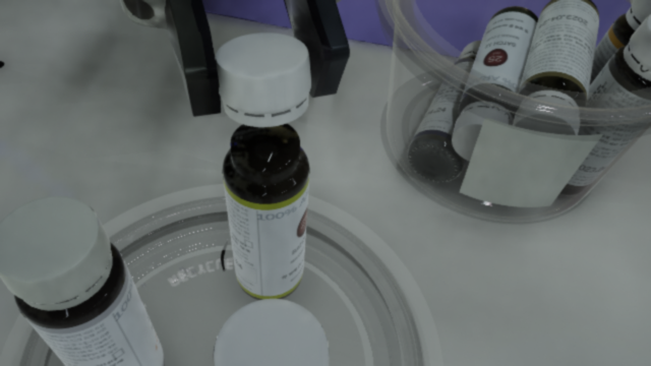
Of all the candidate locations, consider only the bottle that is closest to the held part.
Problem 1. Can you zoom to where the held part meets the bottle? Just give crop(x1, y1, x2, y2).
crop(170, 10, 350, 190)
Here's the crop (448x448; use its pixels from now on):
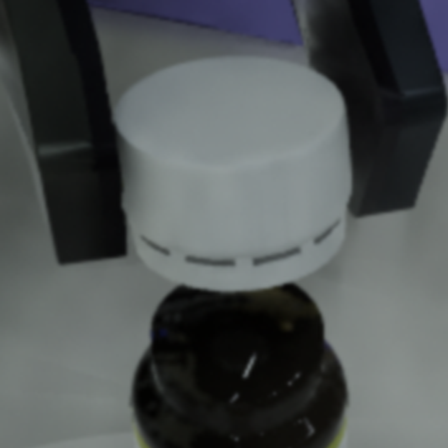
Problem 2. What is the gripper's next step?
Swing the held part's back end 3° right and 10° to the near side, pivoting on its bottom. Move the held part 0.5 mm left. Then push it straight on.
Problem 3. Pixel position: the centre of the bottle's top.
[237, 329]
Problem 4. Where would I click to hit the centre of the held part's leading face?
[240, 231]
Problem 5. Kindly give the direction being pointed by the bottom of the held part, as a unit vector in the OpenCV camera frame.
[0.00, 0.75, 0.66]
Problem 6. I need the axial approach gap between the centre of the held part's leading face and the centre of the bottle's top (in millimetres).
13.6
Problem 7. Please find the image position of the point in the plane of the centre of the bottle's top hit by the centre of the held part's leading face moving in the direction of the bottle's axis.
[242, 326]
